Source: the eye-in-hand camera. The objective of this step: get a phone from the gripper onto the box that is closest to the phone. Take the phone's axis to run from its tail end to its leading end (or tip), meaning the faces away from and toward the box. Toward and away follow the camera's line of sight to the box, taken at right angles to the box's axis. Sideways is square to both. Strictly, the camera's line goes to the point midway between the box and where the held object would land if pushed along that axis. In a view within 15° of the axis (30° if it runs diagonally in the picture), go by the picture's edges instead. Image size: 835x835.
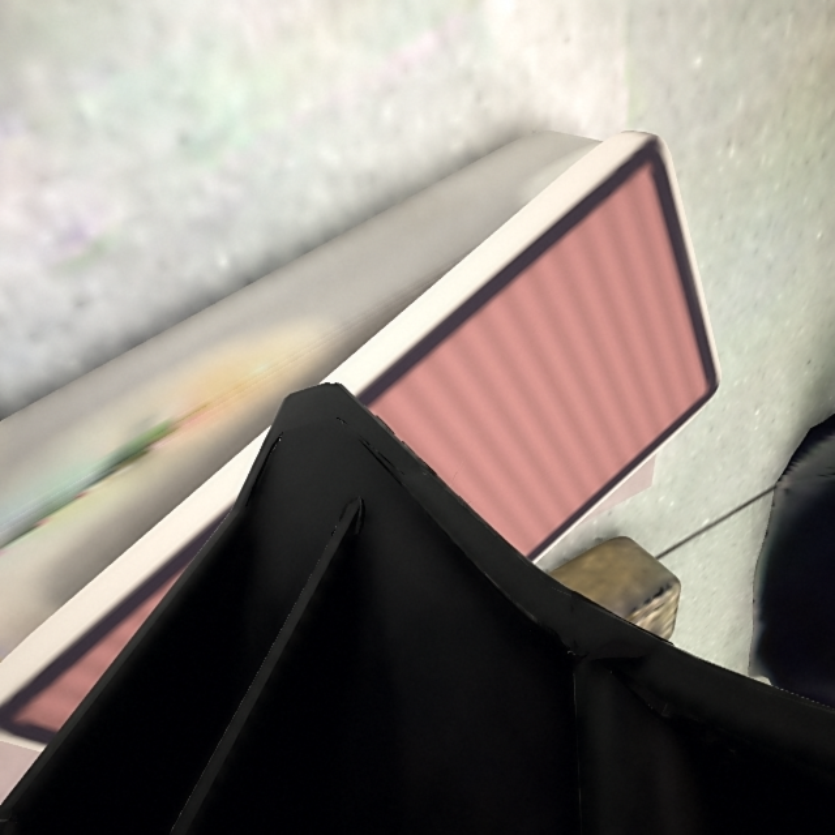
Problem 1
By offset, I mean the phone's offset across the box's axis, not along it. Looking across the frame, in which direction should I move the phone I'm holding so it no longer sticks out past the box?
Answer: To the right.
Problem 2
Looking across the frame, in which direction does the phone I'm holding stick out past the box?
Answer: To the left.
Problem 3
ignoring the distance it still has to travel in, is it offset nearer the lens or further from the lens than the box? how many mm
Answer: nearer the lens, 3.5 mm
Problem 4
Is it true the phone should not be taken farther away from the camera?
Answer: No
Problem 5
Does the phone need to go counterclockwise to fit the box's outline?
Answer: No
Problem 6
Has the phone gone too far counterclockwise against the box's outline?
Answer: Yes
